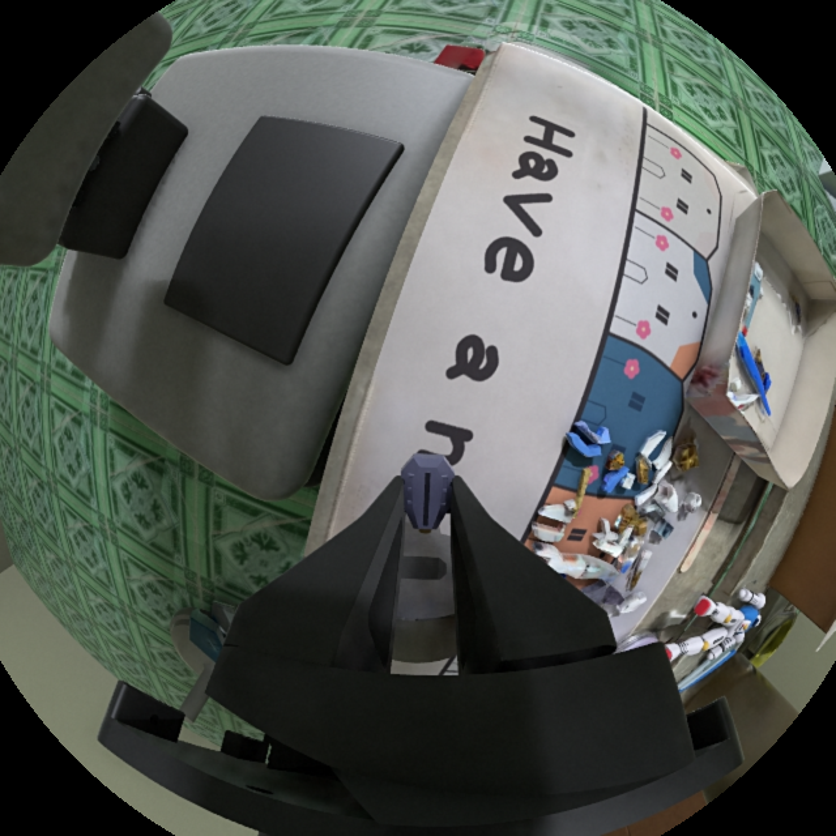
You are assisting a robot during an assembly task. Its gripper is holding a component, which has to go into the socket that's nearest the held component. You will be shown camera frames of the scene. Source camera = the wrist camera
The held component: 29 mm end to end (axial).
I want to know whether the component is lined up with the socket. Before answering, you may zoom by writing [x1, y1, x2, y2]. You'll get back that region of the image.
[320, 430, 530, 640]
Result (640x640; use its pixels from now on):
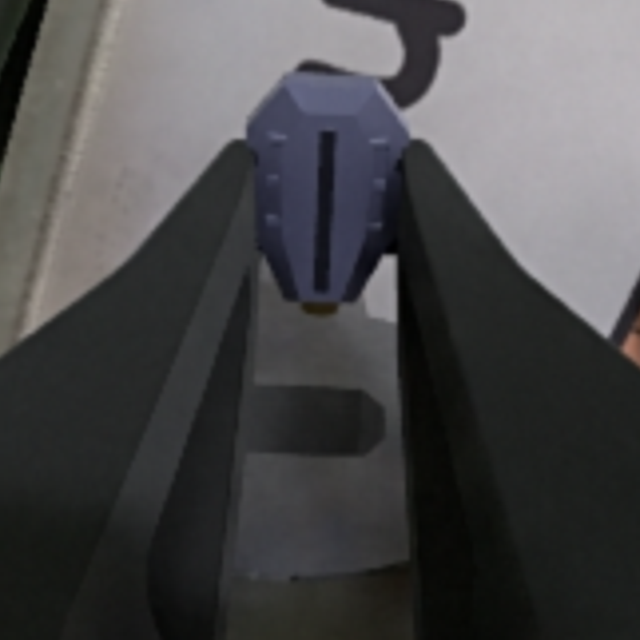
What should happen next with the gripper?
Move the component 0.002 m left and 0.003 m farther from the camera. Then slide it straight in.
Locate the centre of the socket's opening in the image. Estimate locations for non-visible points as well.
(298,418)
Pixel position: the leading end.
(319,305)
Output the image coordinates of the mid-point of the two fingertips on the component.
(328,178)
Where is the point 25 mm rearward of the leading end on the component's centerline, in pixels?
(329,111)
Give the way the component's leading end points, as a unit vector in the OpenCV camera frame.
[-0.03, 0.97, 0.22]
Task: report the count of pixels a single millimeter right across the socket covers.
7.8
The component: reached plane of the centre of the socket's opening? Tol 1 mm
no
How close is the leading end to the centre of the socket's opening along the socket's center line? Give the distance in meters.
0.019 m
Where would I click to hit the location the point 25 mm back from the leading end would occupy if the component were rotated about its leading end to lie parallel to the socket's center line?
(329,108)
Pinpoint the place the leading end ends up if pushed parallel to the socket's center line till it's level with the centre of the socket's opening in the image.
(313,431)
